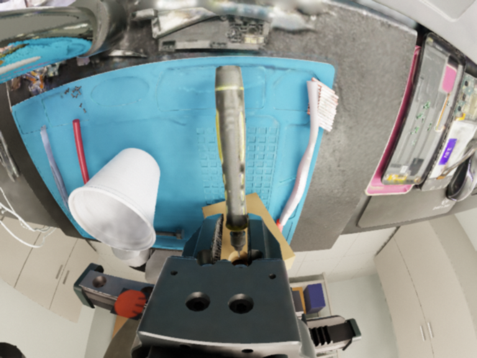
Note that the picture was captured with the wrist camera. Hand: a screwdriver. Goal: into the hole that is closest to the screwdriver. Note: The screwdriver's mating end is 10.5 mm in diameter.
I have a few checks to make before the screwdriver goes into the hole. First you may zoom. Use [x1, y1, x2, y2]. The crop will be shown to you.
[180, 200, 280, 300]
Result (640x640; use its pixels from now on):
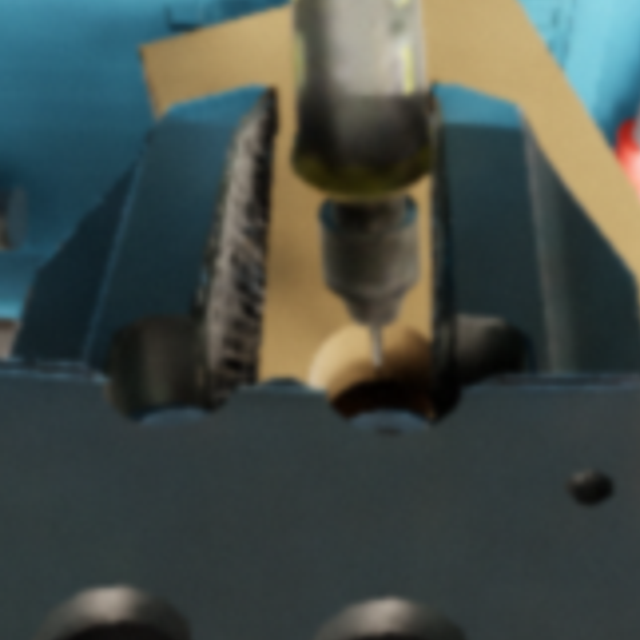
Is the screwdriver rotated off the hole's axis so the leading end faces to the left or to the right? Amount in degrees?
1° right
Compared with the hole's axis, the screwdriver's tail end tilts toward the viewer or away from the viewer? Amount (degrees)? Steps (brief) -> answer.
If it were straight, the screwdriver would be seen about 28° from end-on
It's seen about 50° from end-on
Its tail end leans 50 - 28 = 22° away from the viewer, so its leading end points toward the viewer
So: 22° away
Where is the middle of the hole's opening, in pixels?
(377, 377)
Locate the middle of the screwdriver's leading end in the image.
(378, 364)
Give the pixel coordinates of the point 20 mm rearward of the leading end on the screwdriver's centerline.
(368, 218)
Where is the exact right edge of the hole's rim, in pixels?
(445, 374)
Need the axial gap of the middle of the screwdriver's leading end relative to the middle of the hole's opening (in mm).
3.6
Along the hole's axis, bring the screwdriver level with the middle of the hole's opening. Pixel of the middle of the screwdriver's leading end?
(378, 379)
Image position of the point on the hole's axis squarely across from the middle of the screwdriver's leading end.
(376, 363)
